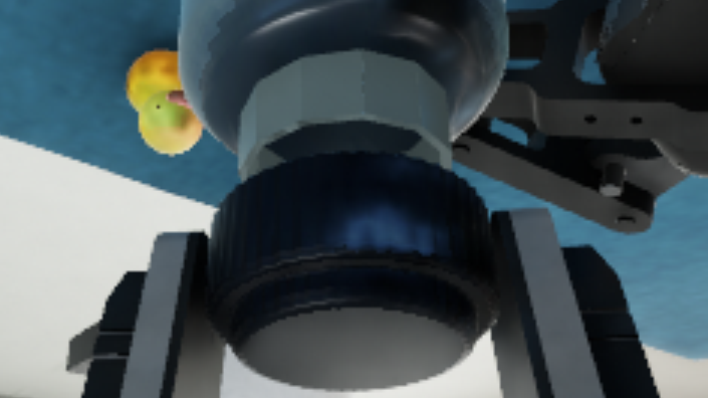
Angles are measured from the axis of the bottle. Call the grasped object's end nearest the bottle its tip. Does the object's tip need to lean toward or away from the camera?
It needs to lean toward the camera.
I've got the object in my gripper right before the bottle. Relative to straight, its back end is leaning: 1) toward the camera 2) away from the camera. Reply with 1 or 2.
1
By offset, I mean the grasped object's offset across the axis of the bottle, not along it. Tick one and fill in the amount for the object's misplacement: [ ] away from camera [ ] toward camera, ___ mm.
Toward camera, 6 mm
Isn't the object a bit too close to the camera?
Yes
